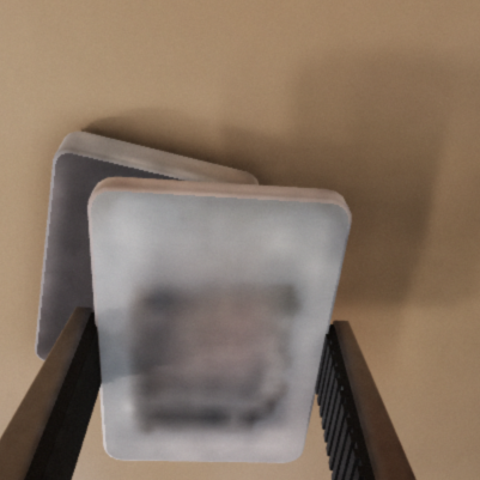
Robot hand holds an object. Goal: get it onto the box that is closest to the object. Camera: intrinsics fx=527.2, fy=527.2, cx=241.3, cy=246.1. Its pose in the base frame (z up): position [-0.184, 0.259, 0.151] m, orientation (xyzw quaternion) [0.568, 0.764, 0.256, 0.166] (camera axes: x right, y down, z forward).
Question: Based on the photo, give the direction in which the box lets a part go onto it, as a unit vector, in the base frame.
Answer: [0.00, 0.00, -1.00]
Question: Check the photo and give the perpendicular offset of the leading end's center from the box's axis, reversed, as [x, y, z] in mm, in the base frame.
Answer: [10.9, -22.6, 0.0]
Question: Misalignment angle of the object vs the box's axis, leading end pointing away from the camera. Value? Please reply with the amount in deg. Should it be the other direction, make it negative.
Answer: 5.6
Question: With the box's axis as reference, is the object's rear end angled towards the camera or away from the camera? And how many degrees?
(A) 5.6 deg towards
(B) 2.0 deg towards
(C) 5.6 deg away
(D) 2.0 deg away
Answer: A
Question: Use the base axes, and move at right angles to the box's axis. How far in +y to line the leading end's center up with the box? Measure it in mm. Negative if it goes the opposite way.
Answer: -22.6
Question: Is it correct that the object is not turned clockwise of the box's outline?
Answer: Yes
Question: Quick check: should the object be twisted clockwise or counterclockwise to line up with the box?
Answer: clockwise
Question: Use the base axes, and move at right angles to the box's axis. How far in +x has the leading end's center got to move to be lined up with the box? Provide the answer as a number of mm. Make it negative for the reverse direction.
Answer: 10.9
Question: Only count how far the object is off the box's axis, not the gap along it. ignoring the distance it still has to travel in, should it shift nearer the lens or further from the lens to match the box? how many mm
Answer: further from the lens, 7.4 mm
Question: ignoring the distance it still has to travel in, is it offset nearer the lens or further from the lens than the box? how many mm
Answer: nearer the lens, 7.4 mm
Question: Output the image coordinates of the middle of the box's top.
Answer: [137, 287]
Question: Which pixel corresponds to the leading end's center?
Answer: [212, 329]
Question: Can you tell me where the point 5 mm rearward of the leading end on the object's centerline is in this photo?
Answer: [212, 341]
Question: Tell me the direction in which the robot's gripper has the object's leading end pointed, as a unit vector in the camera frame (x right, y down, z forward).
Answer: [-0.05, -0.50, 0.87]
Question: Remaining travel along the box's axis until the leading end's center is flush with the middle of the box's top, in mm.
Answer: 24.3 mm
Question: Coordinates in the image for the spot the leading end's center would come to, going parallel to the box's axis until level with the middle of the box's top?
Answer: [213, 276]
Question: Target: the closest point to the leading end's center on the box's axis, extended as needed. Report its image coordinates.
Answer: [126, 341]
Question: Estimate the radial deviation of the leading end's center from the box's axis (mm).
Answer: 25.1 mm
